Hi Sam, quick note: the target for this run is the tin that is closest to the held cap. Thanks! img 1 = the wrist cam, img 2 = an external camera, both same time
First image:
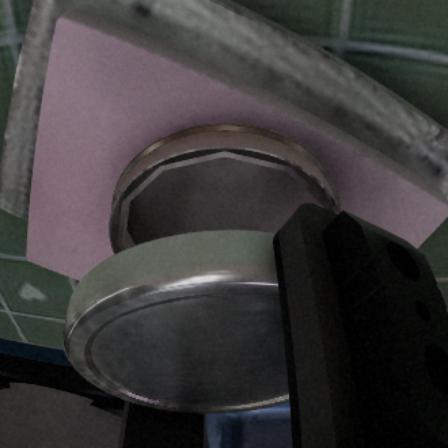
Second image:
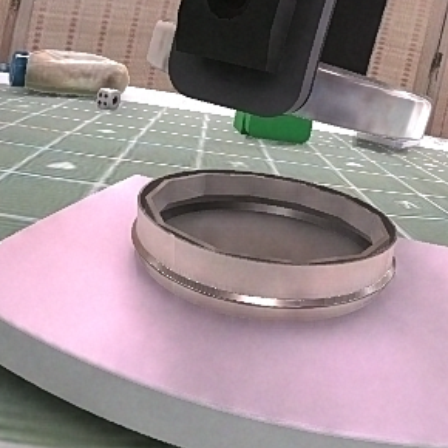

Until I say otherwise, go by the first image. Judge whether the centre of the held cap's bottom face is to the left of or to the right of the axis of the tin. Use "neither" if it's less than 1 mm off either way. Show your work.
Leading end at (220, 332), tin at (224, 248)
Gap along the axis ≈ 27.1 mm
Pushed straight on, it lands at (223, 246)
Its miss has a component of 1.0 px left
Scale that way ≈ 3.71 px/mm
Offset = 1.0 / 3.71 = 0.3 mm
So: neither

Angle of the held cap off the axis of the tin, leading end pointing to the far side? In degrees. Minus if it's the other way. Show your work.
If it were straight, the held cap would be seen about 58° from end-on
It's seen about 61° from end-on
Its tail end leans 61 - 58 = 3° to the far side, so its leading end points to the near side
So: -3

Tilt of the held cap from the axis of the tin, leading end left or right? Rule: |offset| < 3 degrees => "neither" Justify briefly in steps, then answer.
Leading end at (220, 332)
10 mm back along its center line: (221, 373)
If it were straight, that would be at (217, 372)
The difference has a component of 4.0 px right
At about 4.81 px/mm, that's 4.0 / 4.81 = 0.8 mm
Its tail end leans asin(0.8 / 10) = 5° that way, so its leading end points left
So: Left

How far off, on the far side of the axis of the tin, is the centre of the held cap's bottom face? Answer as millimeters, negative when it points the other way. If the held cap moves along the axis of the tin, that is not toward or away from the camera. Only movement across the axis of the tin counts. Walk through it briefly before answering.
The first image: leading end at (220, 332), tin at (224, 248)
The second image: leading end at (286, 93), tin at (268, 206)
Let g be the gap along the axis, d the offset away from the first image's camera, and s the offset to the right in the first image
s ≈ -0.3 mm
In the first image it looks 19.0 mm out along the axis: 0.72 g + 0.7 d = 19.0
In the second image it looks 25.9 mm out along the axis: 0.95 g - 0.3 d + 0.06 s = 25.9
Solving: g = 27.1 mm, d = -0.7 mm
So: -0.7
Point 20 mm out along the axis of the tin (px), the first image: (222, 308)
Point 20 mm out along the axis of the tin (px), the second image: (282, 124)
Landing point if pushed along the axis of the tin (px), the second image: (267, 205)
